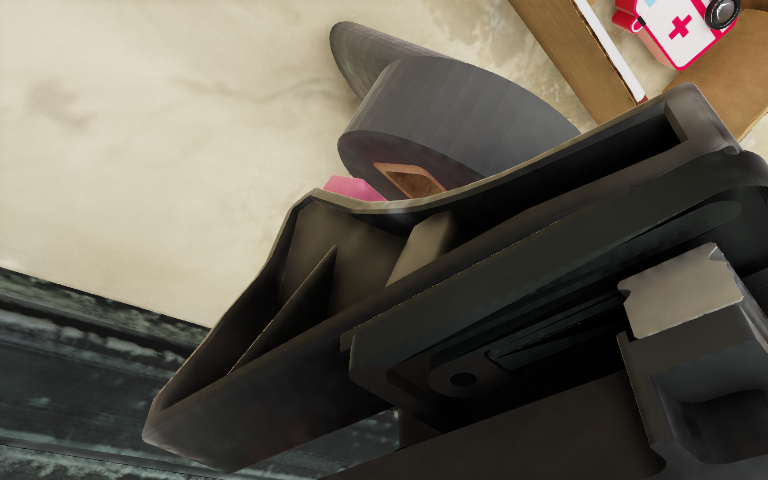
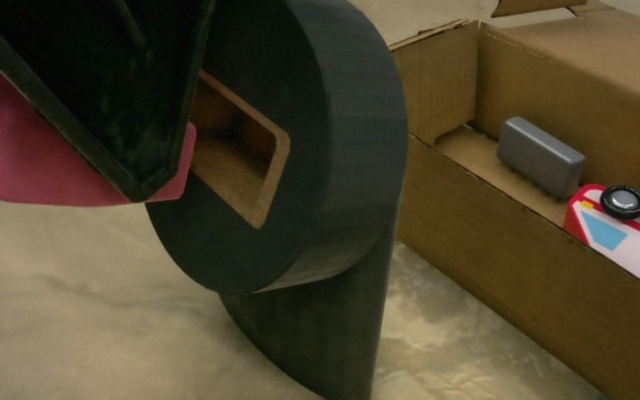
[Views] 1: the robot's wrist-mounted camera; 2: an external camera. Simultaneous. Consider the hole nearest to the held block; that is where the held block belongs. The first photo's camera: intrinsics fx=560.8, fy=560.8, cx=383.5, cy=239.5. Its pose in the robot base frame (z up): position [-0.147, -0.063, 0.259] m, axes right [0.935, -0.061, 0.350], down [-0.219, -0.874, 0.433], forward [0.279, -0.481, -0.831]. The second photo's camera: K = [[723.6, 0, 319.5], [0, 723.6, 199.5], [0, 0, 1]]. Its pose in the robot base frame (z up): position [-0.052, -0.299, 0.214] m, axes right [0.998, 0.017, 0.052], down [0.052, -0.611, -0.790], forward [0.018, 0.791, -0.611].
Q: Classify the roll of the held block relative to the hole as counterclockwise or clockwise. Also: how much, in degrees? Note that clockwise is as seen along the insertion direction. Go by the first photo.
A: counterclockwise, 2°

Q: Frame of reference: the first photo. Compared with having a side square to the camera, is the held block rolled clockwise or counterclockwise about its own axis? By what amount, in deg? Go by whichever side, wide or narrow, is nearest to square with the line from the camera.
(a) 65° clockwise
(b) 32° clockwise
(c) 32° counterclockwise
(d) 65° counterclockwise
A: b

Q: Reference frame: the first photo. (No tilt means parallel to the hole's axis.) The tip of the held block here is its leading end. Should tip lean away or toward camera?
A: away

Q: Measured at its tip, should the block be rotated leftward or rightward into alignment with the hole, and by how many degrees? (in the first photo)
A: Leftward, 2°

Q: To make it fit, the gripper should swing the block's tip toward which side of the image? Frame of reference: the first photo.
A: Left

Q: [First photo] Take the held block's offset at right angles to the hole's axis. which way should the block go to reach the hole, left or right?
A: right

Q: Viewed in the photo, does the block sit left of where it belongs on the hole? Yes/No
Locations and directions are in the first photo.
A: Yes

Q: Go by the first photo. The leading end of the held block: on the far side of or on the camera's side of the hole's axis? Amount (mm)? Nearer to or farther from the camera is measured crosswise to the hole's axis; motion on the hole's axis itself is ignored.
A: camera's side, 4.4 mm

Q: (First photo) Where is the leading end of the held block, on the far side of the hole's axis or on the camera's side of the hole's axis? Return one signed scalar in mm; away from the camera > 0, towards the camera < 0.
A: -4.4
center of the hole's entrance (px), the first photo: (445, 211)
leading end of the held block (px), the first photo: (392, 214)
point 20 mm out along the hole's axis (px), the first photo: (414, 264)
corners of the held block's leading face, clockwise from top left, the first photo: (330, 171), (363, 177), (452, 255), (415, 244)
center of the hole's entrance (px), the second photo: (216, 137)
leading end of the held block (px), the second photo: (150, 128)
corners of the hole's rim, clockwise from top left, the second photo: (184, 64), (279, 138), (252, 216), (164, 136)
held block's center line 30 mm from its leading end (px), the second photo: (35, 131)
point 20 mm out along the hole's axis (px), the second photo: (149, 136)
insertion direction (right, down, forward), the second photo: [0.70, -0.06, 0.71]
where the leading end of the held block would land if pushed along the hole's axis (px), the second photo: (184, 129)
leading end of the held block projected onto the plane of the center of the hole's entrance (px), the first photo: (409, 186)
